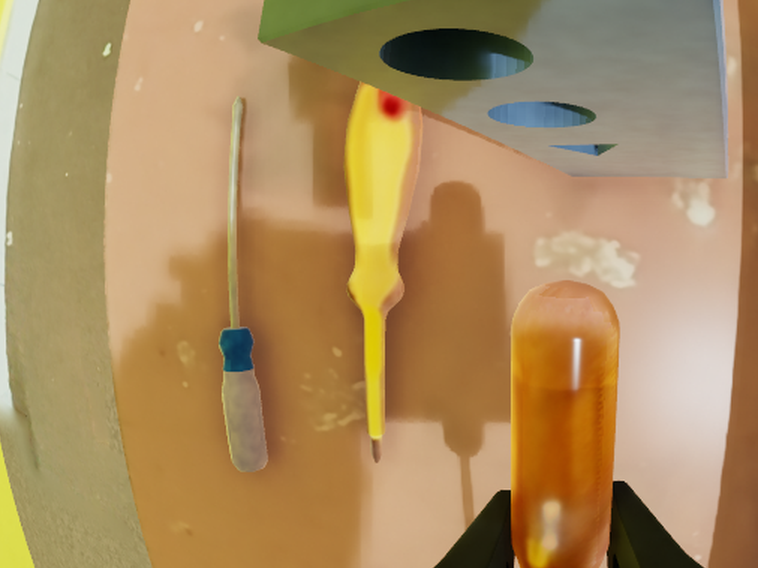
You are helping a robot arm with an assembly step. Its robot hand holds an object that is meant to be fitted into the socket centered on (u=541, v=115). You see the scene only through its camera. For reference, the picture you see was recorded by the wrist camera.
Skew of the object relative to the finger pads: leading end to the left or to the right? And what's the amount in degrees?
0°
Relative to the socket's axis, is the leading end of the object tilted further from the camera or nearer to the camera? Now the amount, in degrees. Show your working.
If it were straight, the object would be seen about 93° from end-on
It's seen about 98° from end-on
Its rear end leans 98 - 93 = 5° further from the camera, so its leading end points nearer to the camera
So: 5° nearer
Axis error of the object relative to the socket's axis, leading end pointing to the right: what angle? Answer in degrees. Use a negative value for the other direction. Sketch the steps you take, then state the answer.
Leading end at (566, 280)
50 mm back along its center line: (560, 531)
If it were straight, that would be at (557, 542)
The difference has a component of 3.1 px to the right
At about 5.12 px/mm, that's 3.1 / 5.12 = 0.6 mm
Its rear end leans asin(0.6 / 50) = 1° that way, so its leading end points to the left
So: -1
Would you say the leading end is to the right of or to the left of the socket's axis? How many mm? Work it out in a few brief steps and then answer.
Leading end at (566, 280), socket at (541, 115)
Gap along the axis ≈ 32.9 mm
Pushed straight in, it lands at (572, 91)
Its miss has a component of 29.3 px to the right
Scale that way ≈ 5.29 px/mm
Offset = 29.3 / 5.29 = 5.5 mm
So: 5.5 mm right
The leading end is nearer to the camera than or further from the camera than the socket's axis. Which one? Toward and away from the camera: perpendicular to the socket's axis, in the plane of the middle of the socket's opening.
Nearer
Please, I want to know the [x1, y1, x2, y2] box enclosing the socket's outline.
[487, 101, 596, 127]
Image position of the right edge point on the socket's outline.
(596, 117)
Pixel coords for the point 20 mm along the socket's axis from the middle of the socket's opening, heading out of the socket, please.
(538, 211)
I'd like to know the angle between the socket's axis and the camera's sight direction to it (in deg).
76
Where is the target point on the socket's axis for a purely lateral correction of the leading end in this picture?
(536, 274)
